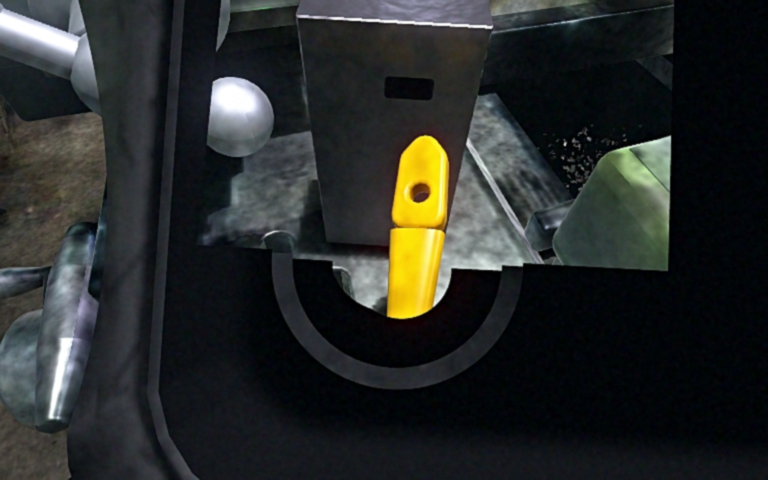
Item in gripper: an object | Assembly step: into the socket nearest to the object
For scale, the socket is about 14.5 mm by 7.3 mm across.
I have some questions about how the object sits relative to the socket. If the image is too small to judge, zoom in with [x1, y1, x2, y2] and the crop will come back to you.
[300, 10, 660, 370]
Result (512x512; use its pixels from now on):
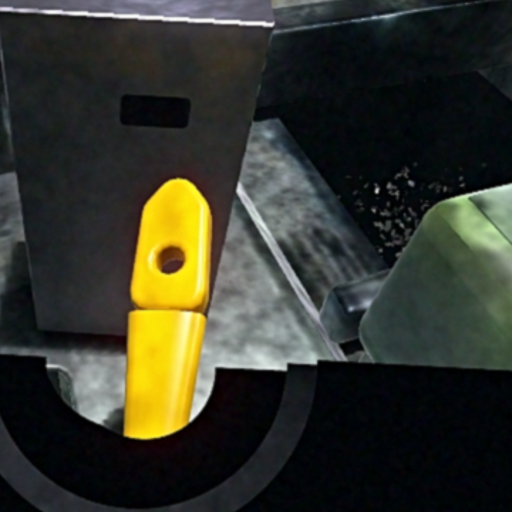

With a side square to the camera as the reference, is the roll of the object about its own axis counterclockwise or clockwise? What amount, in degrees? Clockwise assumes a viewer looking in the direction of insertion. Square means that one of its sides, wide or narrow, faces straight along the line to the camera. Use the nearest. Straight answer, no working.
Counterclockwise, 12.7°

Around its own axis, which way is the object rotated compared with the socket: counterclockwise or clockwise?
Counterclockwise

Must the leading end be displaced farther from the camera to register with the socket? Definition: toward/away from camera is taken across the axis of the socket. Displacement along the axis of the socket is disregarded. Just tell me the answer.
No

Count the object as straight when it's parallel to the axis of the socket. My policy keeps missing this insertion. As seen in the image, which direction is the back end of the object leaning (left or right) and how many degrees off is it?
Left, 4.4 degrees

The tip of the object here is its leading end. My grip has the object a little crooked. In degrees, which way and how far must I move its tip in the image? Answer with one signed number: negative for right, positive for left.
4.4°

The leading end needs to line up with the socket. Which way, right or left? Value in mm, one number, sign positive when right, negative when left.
-5.5

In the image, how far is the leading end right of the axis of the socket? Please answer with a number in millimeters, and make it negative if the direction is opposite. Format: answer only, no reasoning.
5.5

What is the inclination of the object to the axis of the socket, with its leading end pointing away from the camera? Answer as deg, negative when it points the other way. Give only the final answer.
-18.6

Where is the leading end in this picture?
(180, 185)

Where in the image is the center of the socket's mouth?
(154, 111)

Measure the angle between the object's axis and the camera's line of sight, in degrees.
58.9°

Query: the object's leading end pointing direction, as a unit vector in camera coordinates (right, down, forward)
[0.12, -0.95, 0.30]

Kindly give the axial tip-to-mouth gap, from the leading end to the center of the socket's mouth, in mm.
18.5 mm

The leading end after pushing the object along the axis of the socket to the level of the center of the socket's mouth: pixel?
(180, 126)
